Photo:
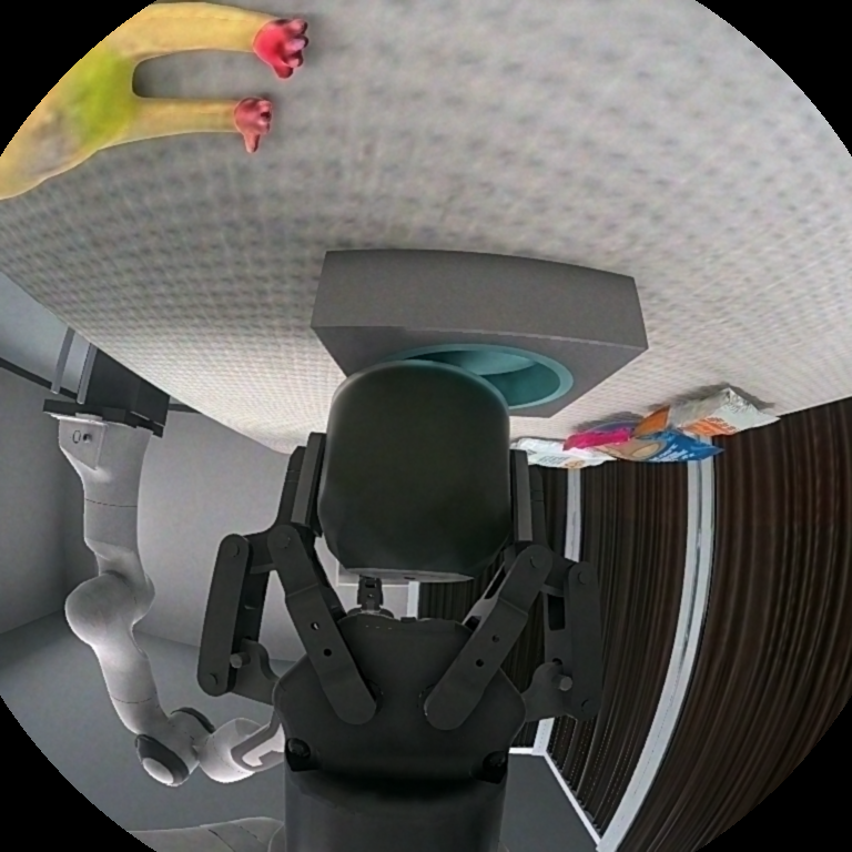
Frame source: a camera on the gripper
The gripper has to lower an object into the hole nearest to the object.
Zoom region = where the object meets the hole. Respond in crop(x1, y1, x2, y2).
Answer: crop(190, 280, 600, 690)
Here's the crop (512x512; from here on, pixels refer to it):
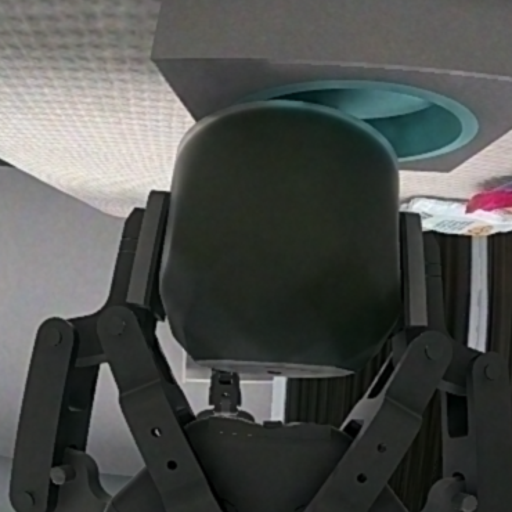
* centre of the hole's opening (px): [348, 133]
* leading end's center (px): [286, 173]
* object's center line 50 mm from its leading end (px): [278, 318]
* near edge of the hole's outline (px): [360, 88]
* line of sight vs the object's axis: 59°
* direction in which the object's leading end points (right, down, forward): [0.04, -0.86, 0.50]
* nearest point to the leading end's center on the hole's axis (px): [348, 174]
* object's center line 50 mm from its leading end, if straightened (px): [278, 320]
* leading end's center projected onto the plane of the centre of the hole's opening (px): [288, 132]

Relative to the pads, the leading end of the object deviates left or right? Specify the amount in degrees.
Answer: left, 1°

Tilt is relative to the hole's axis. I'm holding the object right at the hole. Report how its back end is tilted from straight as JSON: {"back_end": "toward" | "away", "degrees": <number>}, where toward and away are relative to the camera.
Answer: {"back_end": "toward", "degrees": 19}

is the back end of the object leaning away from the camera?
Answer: no

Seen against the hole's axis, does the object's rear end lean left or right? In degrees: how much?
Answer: right, 1°
